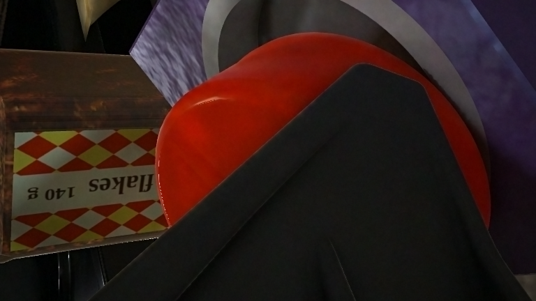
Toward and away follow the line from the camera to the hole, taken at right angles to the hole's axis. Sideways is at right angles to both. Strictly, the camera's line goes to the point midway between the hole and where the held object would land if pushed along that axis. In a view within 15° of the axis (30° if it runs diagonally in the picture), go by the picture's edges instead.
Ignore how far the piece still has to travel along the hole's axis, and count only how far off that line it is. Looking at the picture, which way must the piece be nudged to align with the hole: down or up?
Up
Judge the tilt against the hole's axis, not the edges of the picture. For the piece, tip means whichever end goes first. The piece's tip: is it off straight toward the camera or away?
Away, by 13°.
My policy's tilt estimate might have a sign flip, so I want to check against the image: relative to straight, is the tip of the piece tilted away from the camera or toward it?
The tip is tilted away from the camera.
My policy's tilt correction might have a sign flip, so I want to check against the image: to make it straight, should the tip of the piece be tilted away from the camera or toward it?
The tip should be tilted toward the camera.
